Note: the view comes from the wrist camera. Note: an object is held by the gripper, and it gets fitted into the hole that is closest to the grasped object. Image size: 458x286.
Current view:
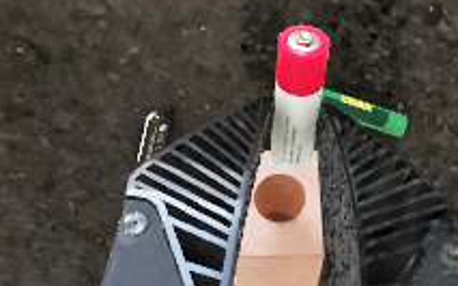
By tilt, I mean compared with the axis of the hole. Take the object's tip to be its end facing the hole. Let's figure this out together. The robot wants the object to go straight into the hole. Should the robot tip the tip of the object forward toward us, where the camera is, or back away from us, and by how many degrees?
Back away from us, 4 degrees.
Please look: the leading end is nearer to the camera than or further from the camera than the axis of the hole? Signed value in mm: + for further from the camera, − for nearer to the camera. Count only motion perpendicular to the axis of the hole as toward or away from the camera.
-0.7
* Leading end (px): [291, 153]
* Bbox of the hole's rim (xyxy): [253, 173, 306, 222]
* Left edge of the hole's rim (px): [253, 195]
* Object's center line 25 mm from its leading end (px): [297, 101]
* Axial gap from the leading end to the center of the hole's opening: 30.3 mm
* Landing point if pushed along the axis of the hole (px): [287, 199]
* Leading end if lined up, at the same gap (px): [283, 150]
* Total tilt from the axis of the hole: 4 degrees
